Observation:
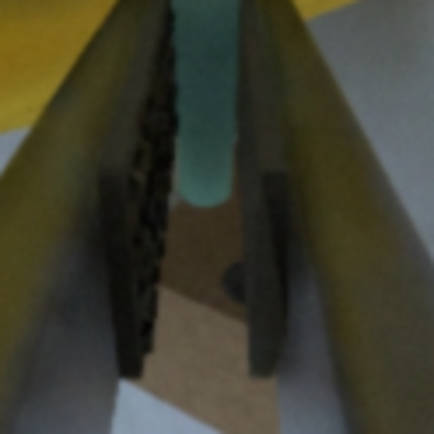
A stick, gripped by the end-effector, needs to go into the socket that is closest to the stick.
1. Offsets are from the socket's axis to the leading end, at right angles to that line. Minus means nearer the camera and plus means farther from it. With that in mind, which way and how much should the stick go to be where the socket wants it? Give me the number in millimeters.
+10 mm

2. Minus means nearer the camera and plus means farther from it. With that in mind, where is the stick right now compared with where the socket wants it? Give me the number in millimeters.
-10 mm

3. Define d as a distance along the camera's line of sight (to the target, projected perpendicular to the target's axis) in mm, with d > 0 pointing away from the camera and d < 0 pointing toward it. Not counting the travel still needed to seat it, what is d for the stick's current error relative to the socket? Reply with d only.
-10

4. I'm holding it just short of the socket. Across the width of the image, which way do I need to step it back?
To the right.
